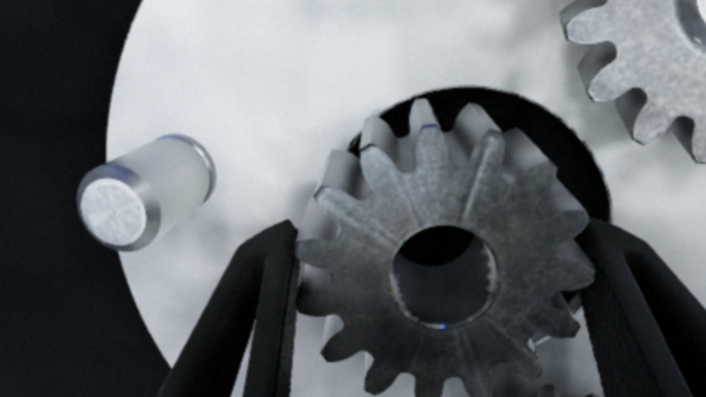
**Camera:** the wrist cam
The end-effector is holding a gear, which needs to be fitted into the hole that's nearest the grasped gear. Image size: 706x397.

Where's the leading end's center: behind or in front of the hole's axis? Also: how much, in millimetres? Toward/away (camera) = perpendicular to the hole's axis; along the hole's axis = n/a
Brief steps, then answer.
Leading end at (432, 224), hole at (463, 232)
Gap along the axis ≈ 5.3 mm
Pushed straight in, it lands at (436, 215)
Its miss has a component of 7.8 px toward the viewer
Scale that way ≈ 5.38 px/mm
Offset = 7.8 / 5.38 = 1.4 mm
Final answer: in front, 1.4 mm
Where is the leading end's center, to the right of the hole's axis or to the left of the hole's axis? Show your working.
Leading end at (432, 224), hole at (463, 232)
Gap along the axis ≈ 5.3 mm
Pushed straight in, it lands at (436, 215)
Its miss has a component of 31.7 px to the left
Scale that way ≈ 5.67 px/mm
Offset = 31.7 / 5.67 = 5.6 mm
Final answer: left
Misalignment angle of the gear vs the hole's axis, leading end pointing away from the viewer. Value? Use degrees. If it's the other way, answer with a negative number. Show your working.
Leading end at (432, 224)
20 mm back along its center line: (440, 262)
If it were straight, that would be at (415, 266)
The difference has a component of 10.7 px toward the viewer
At about 6.31 px/mm, that's 10.7 / 6.31 = 1.7 mm
Its tail end leans asin(1.7 / 20) = 5° that way, so its leading end points away from the viewer
Final answer: +5
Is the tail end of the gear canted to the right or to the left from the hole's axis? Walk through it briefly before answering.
Leading end at (432, 224)
20 mm back along its center line: (440, 262)
If it were straight, that would be at (415, 266)
The difference has a component of 22.3 px to the right
At about 6.83 px/mm, that's 22.3 / 6.83 = 3.3 mm
Its tail end leans asin(3.3 / 20) = 9° that way, so its leading end points to the left
Final answer: right
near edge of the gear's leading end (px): (469, 102)
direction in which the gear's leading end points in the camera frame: [0.02, -0.36, 0.93]
